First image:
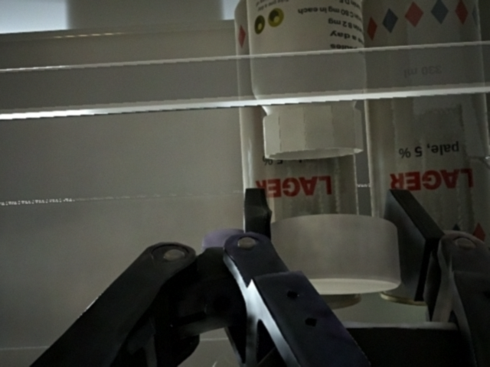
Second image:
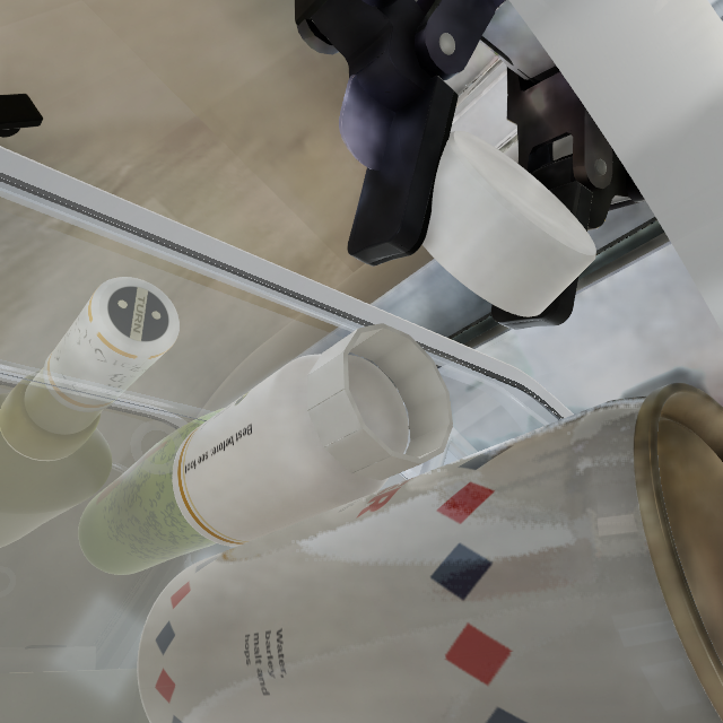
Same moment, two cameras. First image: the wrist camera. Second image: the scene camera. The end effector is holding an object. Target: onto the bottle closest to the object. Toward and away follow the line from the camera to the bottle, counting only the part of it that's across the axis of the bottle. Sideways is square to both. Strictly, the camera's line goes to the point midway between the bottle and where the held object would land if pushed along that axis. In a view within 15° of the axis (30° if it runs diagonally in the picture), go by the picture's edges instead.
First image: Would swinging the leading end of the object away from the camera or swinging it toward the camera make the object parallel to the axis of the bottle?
Toward
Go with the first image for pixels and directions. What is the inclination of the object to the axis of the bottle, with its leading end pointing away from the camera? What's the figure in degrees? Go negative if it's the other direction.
17
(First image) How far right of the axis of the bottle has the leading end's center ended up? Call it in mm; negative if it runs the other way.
3.6
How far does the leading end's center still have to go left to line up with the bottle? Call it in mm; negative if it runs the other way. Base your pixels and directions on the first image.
3.6
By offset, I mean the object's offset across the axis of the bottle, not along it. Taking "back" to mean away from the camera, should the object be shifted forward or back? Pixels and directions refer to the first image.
back
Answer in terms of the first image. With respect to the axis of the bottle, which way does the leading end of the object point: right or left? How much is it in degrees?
Right, 1°
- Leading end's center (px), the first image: (327, 231)
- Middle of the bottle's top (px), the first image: (313, 154)
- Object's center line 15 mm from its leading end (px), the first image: (329, 276)
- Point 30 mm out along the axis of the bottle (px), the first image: (317, 231)
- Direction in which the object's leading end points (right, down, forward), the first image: [0.01, -0.95, 0.32]
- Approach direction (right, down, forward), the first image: [-0.05, -1.00, 0.04]
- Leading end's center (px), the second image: (472, 251)
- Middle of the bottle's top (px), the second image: (401, 390)
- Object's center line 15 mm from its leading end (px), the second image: (515, 203)
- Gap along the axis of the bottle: 28.3 mm
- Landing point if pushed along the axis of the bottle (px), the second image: (394, 304)
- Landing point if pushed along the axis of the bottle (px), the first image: (322, 146)
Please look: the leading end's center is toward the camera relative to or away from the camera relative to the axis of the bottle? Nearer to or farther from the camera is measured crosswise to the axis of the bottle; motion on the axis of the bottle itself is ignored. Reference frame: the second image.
Away
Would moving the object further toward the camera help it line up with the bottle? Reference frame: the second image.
Yes
